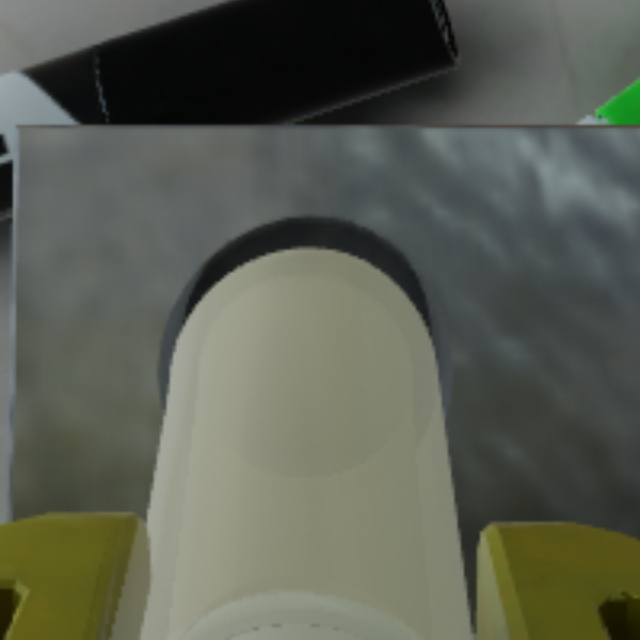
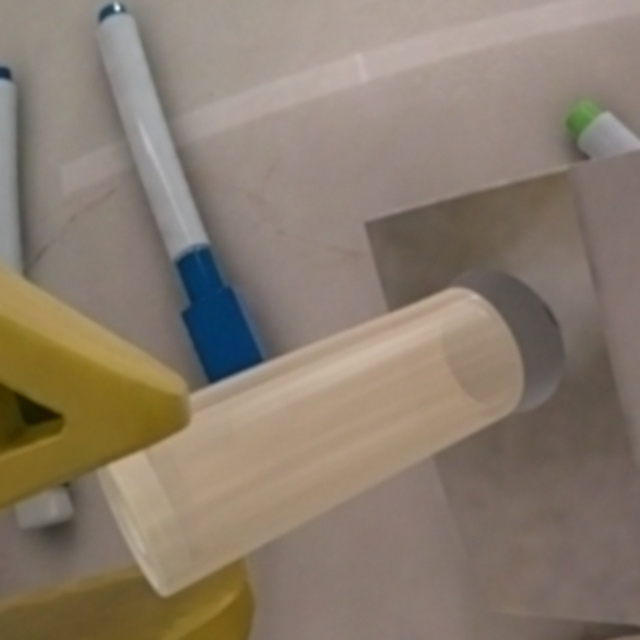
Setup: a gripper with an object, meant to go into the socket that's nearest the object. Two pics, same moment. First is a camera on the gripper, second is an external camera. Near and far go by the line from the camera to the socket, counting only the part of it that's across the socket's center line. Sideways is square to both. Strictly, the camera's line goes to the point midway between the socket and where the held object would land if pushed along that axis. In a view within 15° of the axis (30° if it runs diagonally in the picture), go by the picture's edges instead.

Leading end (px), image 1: (305, 376)
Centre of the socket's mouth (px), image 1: (306, 367)
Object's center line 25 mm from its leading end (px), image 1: (301, 583)
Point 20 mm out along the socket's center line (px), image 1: (305, 405)
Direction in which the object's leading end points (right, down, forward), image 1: [0.02, -0.15, 0.99]
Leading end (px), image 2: (476, 354)
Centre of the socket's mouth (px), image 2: (496, 343)
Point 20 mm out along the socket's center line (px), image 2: (383, 411)
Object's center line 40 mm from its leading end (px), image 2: (133, 515)
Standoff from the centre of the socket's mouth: 4.0 mm
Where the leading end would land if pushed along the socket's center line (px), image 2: (495, 342)
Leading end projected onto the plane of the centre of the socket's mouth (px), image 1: (305, 369)

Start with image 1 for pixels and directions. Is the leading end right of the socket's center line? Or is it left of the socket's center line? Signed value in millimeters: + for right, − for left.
-0.1

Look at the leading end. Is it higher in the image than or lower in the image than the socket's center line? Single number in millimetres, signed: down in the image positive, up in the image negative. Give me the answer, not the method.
+0.1

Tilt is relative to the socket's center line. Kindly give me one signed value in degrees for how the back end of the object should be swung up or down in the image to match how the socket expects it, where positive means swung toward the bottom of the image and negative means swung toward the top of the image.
-16.0°

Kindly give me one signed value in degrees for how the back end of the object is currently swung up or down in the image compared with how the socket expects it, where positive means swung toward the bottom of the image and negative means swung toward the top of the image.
+16.0°
